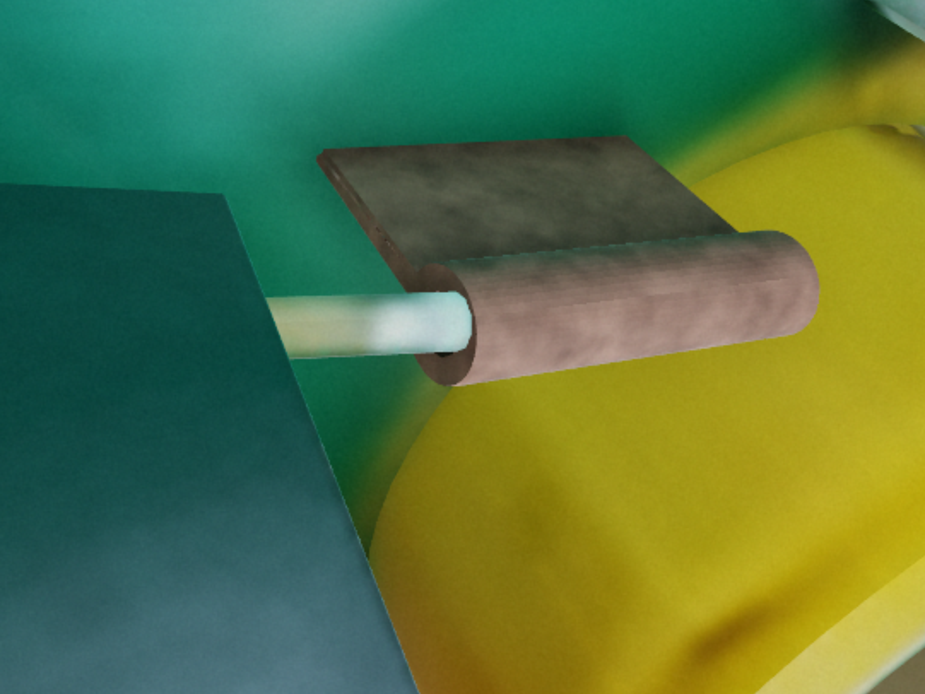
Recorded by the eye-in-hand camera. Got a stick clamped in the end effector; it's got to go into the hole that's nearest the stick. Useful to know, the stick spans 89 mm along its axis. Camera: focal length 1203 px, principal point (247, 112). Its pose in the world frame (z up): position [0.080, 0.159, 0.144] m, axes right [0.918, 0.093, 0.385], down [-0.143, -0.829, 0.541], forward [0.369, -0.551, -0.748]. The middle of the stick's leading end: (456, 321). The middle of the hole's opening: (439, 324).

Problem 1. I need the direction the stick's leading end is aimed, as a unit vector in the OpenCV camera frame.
[0.94, 0.03, 0.34]
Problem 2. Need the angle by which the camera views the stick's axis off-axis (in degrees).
60.2
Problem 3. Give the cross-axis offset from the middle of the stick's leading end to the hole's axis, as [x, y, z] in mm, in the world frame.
[-0.5, -3.6, -3.5]
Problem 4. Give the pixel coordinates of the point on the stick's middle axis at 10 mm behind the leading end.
(357, 325)
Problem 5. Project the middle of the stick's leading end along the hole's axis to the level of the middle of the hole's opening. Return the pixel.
(470, 319)
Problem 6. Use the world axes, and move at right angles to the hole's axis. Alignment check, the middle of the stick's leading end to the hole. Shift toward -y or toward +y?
-y
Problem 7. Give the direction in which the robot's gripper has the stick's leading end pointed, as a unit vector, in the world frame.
[0.99, -0.12, 0.12]
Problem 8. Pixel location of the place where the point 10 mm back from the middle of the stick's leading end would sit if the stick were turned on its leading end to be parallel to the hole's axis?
(363, 333)
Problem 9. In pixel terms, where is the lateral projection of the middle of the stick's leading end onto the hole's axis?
(425, 326)
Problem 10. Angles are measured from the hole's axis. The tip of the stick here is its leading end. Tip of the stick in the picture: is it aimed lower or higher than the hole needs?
lower
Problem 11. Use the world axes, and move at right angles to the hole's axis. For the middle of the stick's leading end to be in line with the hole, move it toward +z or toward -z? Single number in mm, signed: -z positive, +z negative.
3
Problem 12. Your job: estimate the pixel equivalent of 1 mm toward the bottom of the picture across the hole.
10.6
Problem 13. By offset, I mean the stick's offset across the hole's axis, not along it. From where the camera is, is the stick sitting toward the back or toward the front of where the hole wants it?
front
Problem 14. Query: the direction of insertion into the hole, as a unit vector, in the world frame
[0.99, -0.14, 0.00]
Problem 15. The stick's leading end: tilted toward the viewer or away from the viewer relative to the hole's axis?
Toward
